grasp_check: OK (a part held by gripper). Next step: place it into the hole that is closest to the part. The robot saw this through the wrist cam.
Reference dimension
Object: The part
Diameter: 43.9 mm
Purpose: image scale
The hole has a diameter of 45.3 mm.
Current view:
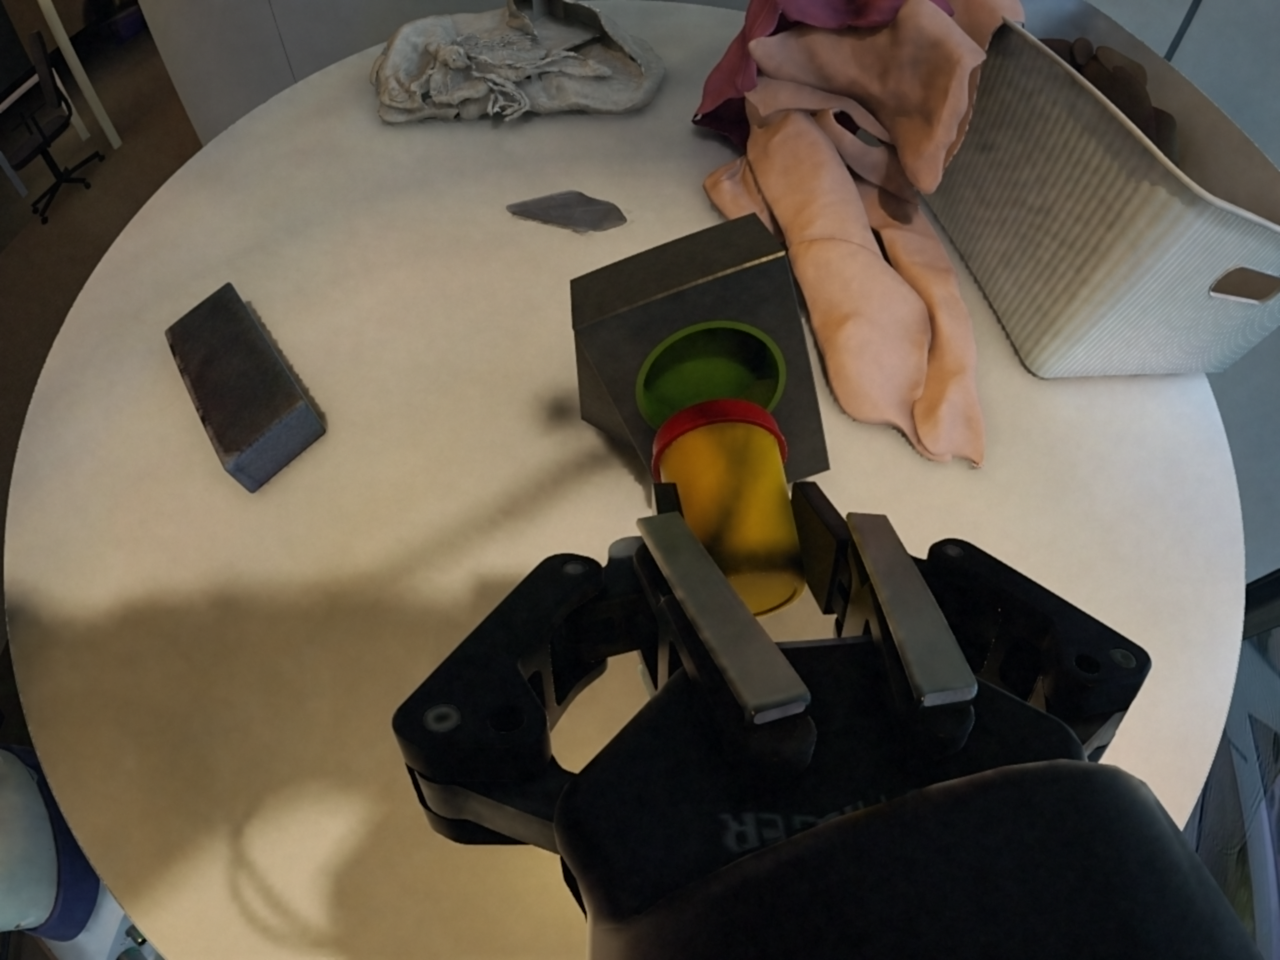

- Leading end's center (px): (716, 441)
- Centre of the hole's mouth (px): (712, 387)
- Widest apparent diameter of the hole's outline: 139 px
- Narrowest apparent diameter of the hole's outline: 108 px
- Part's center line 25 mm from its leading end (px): (727, 504)
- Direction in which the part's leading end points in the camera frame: [-0.07, -0.80, 0.59]
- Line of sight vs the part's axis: 51 deg
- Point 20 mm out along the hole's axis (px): (726, 427)
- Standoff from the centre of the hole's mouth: 8.4 mm
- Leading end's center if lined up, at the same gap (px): (717, 403)
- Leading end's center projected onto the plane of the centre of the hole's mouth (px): (710, 425)
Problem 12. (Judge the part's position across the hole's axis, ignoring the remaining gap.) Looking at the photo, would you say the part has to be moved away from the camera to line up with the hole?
No
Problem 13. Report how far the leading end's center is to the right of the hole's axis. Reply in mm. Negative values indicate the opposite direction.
-4.4
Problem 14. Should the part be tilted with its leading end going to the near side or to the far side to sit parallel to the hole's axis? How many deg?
6 deg to the far side
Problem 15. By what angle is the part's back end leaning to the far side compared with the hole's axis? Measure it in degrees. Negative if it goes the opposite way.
6
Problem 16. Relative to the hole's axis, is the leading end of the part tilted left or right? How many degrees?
5 deg right
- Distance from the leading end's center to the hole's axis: 16.3 mm
